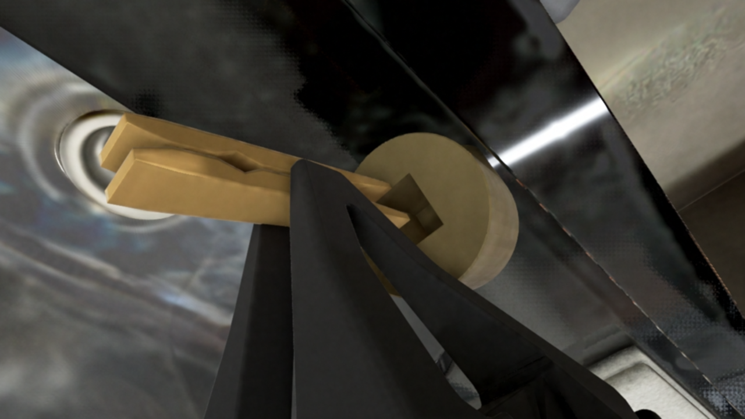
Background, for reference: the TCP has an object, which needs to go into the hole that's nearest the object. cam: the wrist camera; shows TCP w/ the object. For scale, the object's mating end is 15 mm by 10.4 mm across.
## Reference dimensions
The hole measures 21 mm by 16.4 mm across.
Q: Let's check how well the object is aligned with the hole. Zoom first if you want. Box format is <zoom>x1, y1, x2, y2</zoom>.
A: <zoom>330, 120, 500, 290</zoom>
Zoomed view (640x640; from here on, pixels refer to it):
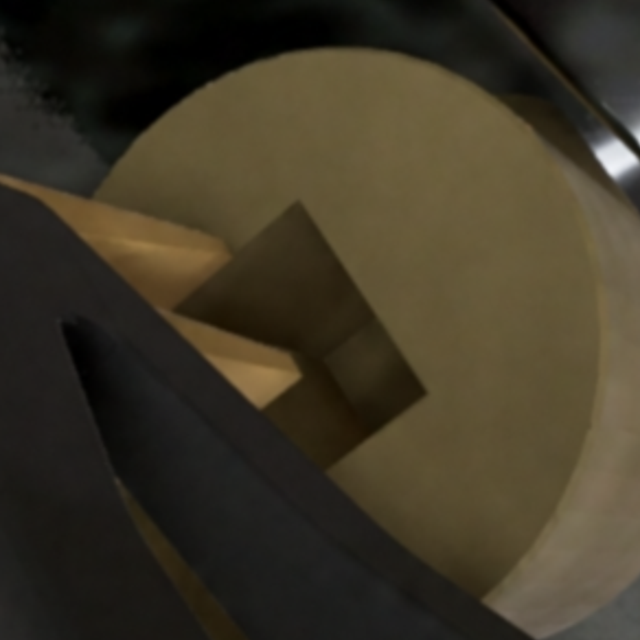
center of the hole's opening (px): [287, 351]
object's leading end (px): [217, 340]
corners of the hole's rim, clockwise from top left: [163, 314], [298, 198], [428, 393], [276, 508]
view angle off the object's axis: 33 deg
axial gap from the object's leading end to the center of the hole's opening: 1 mm
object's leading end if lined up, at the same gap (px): [280, 349]
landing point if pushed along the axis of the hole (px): [224, 342]
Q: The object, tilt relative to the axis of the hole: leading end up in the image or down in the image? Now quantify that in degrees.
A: up, 2 deg
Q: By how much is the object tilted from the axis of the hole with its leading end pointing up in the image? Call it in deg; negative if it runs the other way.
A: 2
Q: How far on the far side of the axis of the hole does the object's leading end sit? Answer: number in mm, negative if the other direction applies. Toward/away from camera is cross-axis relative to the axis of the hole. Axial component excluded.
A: 6
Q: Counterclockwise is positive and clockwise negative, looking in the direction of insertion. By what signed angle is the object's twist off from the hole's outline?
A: -2°
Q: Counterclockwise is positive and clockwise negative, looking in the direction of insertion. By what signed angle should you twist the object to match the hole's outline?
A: +2°
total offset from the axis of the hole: 6 mm
